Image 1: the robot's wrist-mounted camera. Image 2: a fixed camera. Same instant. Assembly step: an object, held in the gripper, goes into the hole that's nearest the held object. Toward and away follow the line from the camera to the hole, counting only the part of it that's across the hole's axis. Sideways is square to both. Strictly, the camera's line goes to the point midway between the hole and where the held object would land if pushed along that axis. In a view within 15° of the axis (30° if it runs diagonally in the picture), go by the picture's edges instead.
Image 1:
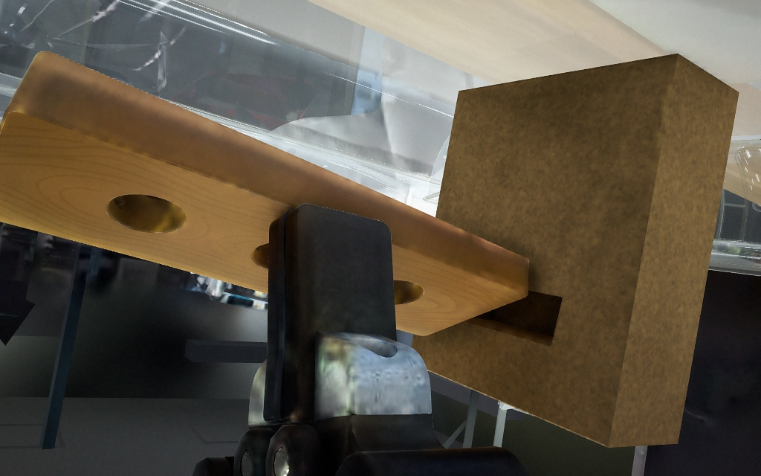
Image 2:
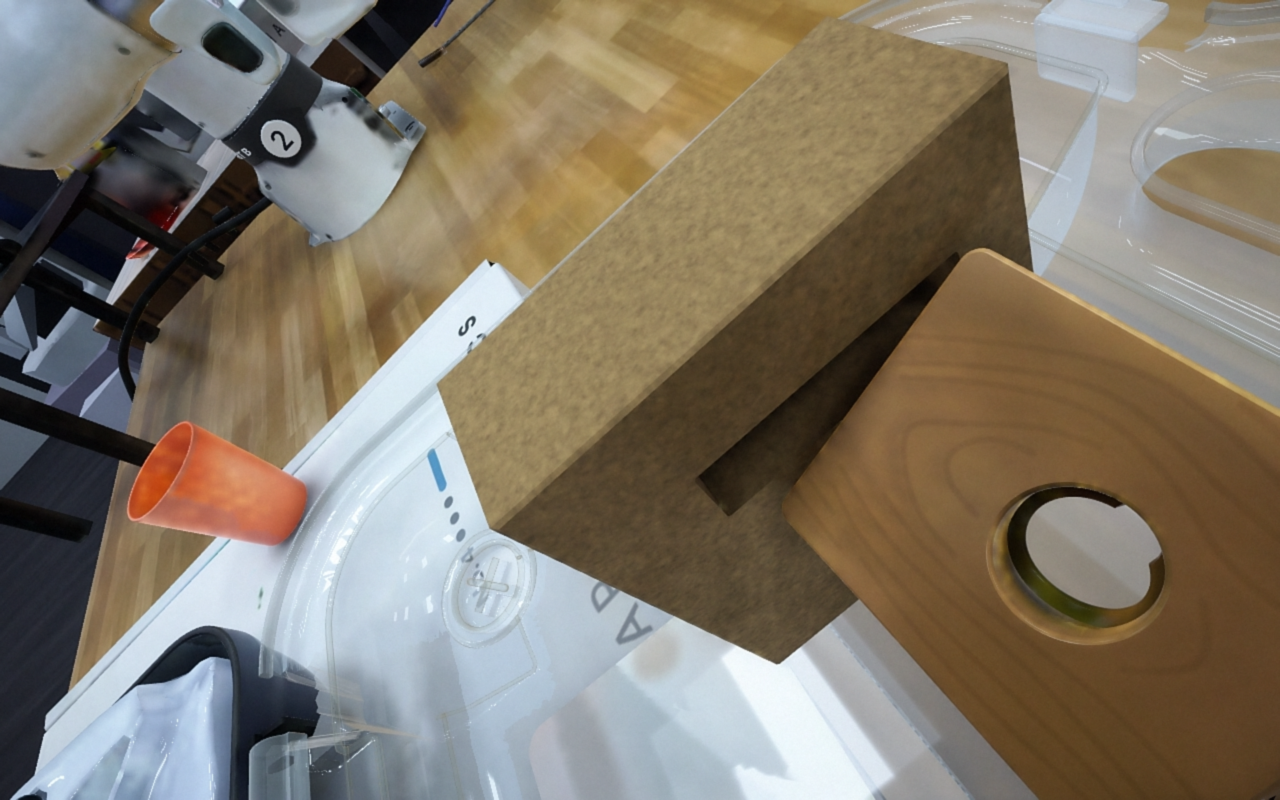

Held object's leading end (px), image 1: x=477, y=302
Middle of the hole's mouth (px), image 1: x=493, y=306
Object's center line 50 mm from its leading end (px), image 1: x=321, y=246
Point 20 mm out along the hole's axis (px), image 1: x=438, y=298
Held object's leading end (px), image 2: x=870, y=391
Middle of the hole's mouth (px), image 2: x=834, y=394
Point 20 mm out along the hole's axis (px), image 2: x=951, y=499
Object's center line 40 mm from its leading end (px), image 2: x=1202, y=657
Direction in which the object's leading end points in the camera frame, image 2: [-0.54, -0.61, 0.59]
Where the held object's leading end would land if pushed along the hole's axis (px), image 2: x=854, y=377
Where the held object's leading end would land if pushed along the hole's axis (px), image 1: x=485, y=303
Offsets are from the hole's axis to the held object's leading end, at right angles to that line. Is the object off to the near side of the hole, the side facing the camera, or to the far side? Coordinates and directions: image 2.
far
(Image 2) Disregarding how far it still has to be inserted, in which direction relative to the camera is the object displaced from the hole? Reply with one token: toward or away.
away
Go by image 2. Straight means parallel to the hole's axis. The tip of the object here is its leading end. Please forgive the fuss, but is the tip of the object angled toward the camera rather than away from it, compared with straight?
Yes
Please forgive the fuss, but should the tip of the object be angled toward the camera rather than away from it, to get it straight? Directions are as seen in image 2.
No
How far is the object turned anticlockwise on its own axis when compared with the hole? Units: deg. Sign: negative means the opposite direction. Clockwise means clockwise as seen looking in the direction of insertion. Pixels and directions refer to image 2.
27.6
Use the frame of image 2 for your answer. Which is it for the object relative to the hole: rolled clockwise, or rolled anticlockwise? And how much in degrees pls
Anticlockwise, 27.6 degrees
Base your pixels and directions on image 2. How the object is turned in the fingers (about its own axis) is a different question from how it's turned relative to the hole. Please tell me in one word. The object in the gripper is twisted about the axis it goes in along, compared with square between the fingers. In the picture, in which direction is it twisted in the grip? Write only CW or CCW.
CCW
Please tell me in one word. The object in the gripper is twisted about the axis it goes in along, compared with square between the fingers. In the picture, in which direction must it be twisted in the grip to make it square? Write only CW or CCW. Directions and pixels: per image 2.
CW
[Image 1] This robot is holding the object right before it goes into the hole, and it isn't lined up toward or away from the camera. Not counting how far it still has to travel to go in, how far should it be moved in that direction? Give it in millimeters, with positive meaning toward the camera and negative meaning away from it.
+3 mm
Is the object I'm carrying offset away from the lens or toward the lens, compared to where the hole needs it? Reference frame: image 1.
It's offset away from the lens.
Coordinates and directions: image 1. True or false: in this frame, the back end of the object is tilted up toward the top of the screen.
True
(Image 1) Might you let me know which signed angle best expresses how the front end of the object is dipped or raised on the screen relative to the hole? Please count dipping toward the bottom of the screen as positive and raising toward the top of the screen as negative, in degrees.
+8.5°
